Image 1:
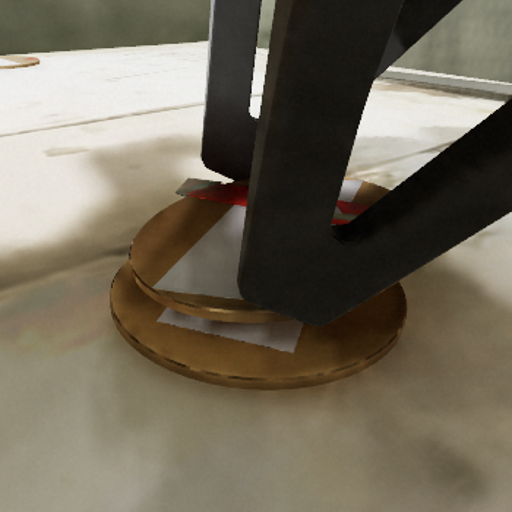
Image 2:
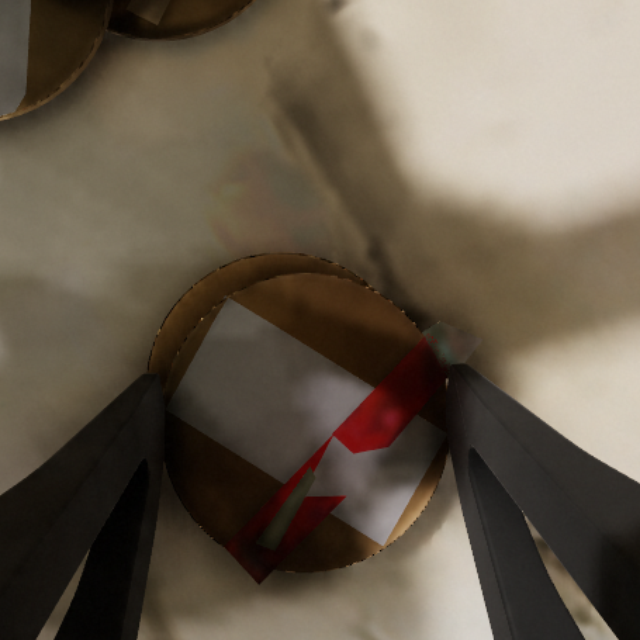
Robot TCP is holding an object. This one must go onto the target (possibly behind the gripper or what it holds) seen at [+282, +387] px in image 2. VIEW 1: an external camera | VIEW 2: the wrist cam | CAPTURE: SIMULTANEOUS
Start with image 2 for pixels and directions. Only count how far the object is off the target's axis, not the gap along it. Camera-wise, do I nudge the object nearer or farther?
nearer
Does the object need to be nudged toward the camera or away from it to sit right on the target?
Toward it
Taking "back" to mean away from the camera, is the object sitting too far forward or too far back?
too far back
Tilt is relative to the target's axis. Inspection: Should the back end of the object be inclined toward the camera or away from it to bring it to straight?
The back end should be inclined 8.8° away from the camera.
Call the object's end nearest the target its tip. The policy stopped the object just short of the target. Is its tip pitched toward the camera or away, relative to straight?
Its tip is pitched away from the camera.
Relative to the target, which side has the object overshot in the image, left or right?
Right
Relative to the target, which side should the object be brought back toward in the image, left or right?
Left
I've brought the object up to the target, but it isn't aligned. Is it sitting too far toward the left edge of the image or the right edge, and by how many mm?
The right edge, 4.4 mm
